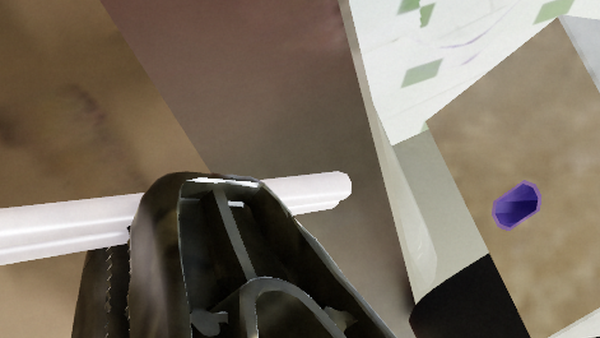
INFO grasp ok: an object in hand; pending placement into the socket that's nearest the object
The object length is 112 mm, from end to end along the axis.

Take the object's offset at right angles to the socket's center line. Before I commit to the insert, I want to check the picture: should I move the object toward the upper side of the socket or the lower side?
Move it toward the lower side in the picture.

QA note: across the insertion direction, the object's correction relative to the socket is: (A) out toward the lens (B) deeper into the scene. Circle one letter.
B

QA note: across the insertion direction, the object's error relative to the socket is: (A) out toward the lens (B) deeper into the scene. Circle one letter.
A

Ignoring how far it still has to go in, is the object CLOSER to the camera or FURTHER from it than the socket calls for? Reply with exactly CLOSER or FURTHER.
CLOSER

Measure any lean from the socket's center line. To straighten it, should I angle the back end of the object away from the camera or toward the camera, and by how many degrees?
Away from the camera, 2 degrees

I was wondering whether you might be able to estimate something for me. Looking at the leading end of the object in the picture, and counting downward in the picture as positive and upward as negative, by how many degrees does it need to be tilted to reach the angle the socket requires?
+4°

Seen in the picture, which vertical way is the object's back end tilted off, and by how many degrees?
Down, 4°

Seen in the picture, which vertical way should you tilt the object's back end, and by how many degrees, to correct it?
Up, 4°
